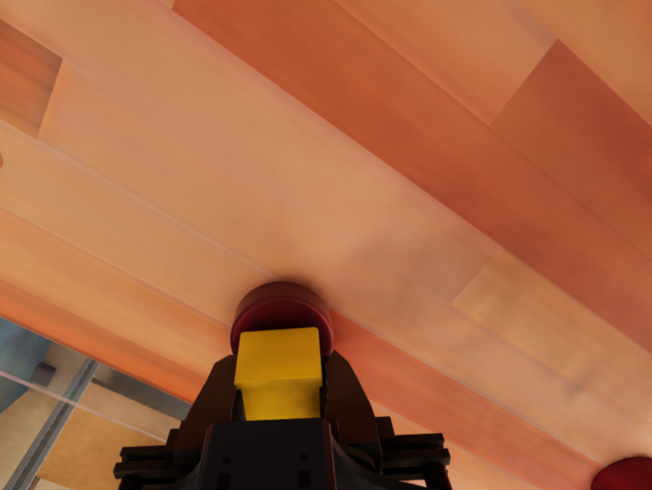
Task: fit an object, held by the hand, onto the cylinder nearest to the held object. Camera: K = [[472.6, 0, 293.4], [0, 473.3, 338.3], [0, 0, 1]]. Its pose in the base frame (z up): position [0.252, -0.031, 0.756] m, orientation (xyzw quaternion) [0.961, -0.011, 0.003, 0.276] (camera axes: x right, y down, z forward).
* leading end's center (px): (282, 357)
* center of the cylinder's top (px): (281, 344)
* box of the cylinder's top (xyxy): [230, 299, 332, 385]
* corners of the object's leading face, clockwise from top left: (240, 331), (317, 325), (321, 381), (250, 386)
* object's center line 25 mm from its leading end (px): (281, 402)
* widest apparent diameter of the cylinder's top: 102 px
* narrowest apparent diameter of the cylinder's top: 86 px
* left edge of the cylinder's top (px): (230, 343)
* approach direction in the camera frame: [-0.01, -0.53, 0.85]
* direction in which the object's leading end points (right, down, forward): [-0.01, -0.61, 0.79]

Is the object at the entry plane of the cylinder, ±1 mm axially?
no
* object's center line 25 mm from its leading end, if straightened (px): (281, 397)
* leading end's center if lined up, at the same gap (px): (281, 351)
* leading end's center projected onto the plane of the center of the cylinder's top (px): (282, 350)

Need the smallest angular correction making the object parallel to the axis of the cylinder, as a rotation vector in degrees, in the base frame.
[-5, 0, 0]

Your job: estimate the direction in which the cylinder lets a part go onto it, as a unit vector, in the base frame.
[0.00, 0.00, -1.00]

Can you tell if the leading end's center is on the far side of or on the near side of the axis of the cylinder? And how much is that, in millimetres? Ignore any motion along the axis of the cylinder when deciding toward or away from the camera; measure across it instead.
far side, 3.1 mm

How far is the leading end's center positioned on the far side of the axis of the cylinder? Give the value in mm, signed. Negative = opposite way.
3.1

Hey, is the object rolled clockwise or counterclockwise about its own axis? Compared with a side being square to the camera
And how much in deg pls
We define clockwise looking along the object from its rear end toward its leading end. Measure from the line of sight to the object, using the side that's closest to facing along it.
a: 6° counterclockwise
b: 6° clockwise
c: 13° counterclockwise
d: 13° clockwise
a

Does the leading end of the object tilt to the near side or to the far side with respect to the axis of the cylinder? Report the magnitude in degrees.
near side, 5°

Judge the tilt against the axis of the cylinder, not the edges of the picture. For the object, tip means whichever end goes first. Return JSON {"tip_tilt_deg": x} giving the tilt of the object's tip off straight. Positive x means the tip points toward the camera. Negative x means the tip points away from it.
{"tip_tilt_deg": 5}

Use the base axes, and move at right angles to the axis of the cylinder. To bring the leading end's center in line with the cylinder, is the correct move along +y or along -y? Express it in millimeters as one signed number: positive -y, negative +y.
-3.1

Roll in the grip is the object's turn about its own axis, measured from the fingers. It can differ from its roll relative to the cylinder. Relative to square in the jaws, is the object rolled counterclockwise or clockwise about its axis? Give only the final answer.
counterclockwise
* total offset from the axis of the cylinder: 3.1 mm
